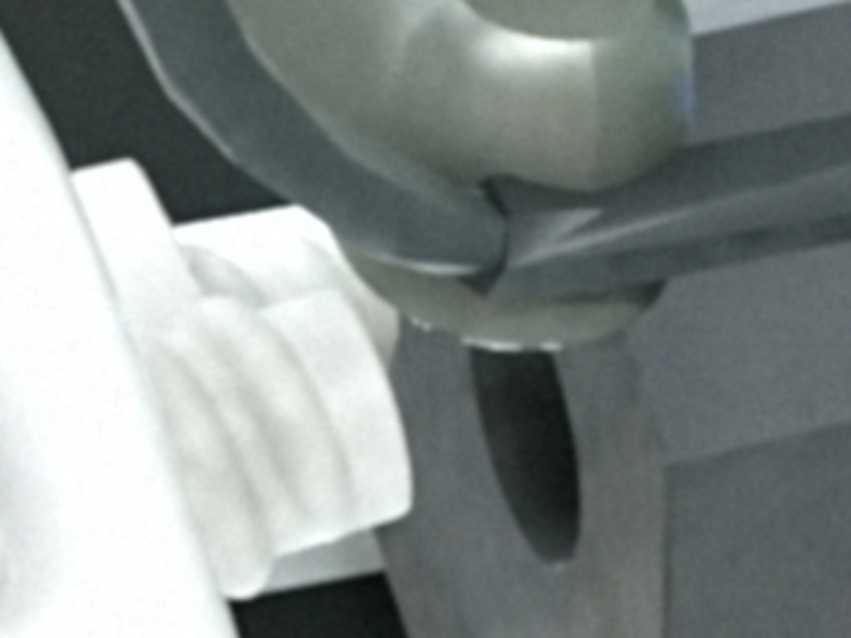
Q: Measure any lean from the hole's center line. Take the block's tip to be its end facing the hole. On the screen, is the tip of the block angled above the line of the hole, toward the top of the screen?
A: Yes

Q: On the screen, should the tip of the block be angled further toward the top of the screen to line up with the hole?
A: No

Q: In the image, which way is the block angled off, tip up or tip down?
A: Tip up

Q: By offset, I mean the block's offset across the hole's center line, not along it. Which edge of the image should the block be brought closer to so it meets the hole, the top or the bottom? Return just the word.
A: bottom

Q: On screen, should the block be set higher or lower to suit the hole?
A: lower

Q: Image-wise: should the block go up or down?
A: Down

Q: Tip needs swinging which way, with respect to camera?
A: Away from the camera.
